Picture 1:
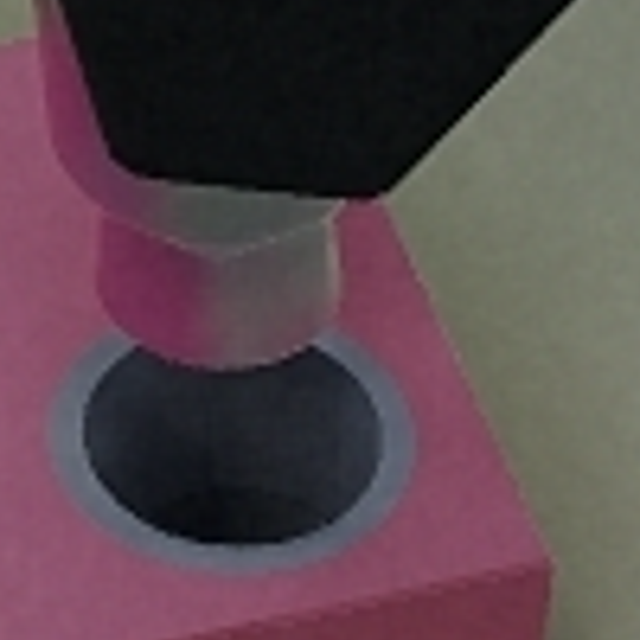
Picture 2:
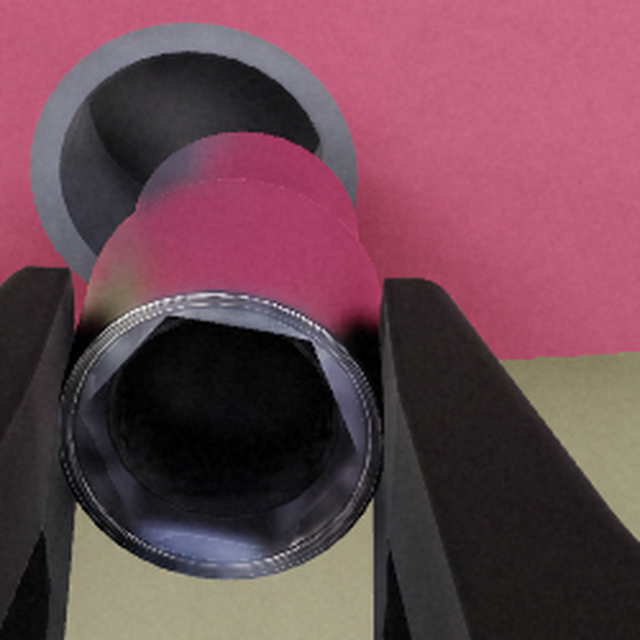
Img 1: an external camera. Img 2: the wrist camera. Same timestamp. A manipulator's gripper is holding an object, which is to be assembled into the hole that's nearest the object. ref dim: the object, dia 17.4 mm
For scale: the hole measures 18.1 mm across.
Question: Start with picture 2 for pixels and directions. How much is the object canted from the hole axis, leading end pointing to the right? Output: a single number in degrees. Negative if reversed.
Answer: 0
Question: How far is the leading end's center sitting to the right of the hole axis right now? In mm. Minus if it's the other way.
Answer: 4.0
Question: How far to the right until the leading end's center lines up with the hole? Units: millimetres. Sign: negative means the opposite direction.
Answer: -4.0
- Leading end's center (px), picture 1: [218, 281]
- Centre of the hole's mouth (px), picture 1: [234, 432]
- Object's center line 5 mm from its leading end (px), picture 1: [215, 213]
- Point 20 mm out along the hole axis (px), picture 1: [223, 166]
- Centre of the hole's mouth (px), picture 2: [192, 176]
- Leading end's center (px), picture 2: [245, 233]
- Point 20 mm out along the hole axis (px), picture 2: [164, 317]
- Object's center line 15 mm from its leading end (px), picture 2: [230, 348]
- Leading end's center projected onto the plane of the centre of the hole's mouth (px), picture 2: [252, 179]
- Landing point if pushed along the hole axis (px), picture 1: [223, 384]
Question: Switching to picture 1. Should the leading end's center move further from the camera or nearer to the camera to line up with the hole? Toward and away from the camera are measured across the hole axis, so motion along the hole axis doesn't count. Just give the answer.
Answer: Nearer
